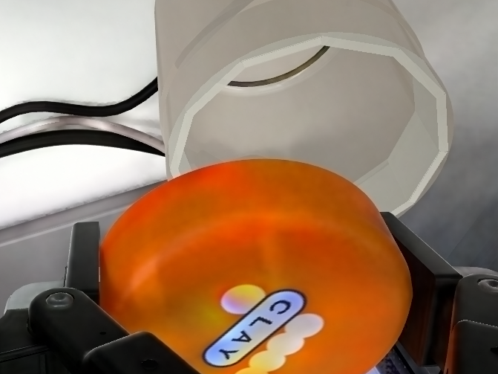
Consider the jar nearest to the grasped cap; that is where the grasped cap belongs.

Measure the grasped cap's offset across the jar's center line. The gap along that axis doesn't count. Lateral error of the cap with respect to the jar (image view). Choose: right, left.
Left
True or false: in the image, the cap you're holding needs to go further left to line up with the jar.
False
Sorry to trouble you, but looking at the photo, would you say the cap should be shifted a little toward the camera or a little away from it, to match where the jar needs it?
toward
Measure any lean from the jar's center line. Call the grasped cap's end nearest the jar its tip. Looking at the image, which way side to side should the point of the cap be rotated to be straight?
Right
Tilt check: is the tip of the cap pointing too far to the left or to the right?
left
